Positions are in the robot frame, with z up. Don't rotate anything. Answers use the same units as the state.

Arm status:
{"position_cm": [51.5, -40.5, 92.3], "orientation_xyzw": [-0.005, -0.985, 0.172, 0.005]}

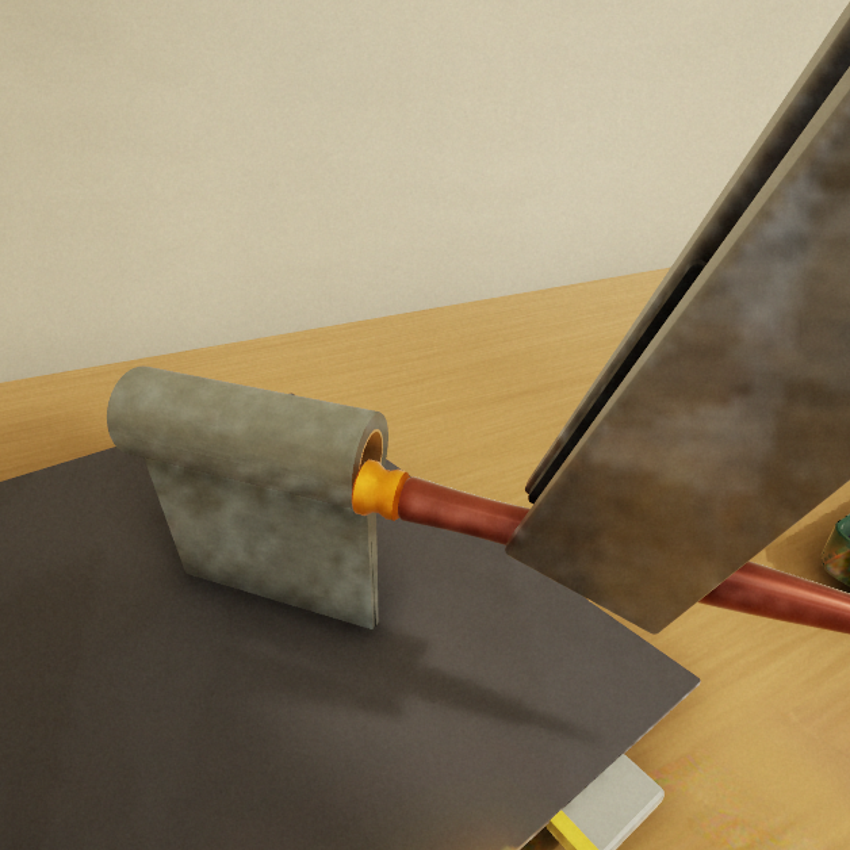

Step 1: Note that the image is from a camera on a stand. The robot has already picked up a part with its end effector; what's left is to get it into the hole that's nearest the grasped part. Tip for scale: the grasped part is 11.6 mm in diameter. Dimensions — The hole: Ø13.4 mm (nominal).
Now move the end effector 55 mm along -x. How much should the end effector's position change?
[-5.5, 0.0, 0.0]
